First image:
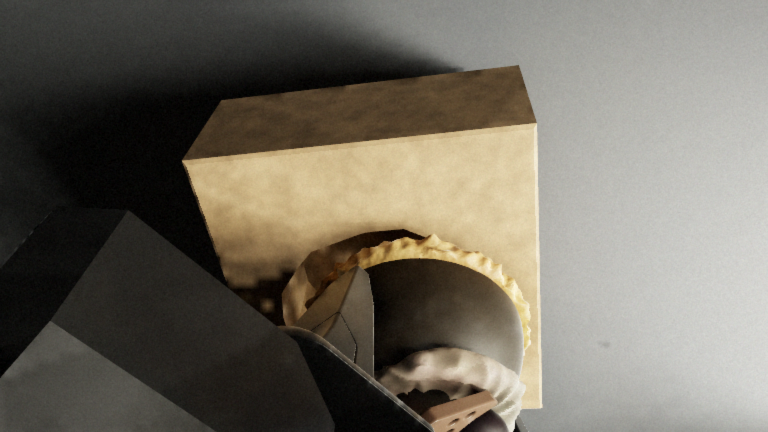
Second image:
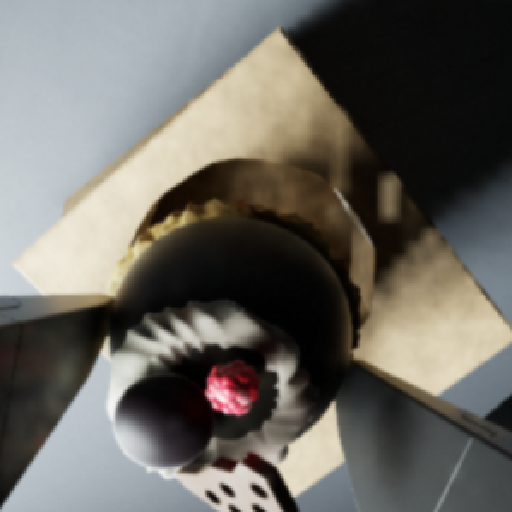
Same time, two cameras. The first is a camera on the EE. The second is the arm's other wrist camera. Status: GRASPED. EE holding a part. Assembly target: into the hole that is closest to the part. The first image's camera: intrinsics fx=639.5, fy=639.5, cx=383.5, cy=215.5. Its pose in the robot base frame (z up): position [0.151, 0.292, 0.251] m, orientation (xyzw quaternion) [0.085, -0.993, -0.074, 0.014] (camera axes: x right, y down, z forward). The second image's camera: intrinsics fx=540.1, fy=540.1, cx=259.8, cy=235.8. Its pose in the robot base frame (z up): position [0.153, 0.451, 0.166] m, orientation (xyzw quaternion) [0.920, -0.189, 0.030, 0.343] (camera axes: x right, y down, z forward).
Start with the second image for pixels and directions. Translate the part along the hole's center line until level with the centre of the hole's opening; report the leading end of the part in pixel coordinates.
(234, 311)
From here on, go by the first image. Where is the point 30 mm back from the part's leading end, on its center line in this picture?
(420, 404)
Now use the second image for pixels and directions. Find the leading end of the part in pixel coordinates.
(234, 320)
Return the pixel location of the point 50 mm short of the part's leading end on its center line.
(220, 449)
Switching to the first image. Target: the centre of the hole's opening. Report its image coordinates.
(389, 318)
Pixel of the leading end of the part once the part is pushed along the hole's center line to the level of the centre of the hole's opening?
(418, 309)
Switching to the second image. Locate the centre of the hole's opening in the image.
(253, 283)
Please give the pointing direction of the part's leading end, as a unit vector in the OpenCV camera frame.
[0.00, -0.29, 0.96]
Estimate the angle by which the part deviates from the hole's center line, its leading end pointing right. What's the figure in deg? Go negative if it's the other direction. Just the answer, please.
1
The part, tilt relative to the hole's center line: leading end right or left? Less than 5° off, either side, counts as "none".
none
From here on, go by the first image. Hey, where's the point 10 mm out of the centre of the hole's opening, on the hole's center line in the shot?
(387, 342)
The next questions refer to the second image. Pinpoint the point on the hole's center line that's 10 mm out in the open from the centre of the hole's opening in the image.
(253, 297)
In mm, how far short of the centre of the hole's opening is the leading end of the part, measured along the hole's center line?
5.8 mm
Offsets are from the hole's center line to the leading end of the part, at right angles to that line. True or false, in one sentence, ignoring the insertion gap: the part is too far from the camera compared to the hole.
True, it is too far from the camera.
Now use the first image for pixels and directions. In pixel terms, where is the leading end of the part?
(417, 323)
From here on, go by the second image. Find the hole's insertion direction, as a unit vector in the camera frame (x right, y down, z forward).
[-0.02, -0.25, 0.97]
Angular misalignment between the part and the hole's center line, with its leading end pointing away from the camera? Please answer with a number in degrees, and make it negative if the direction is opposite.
-2
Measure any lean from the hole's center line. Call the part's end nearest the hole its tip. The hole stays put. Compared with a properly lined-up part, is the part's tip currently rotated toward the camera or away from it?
The tip is rotated 2° toward the camera.
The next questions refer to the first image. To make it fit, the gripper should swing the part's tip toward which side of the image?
Right
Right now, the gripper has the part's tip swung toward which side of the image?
Left
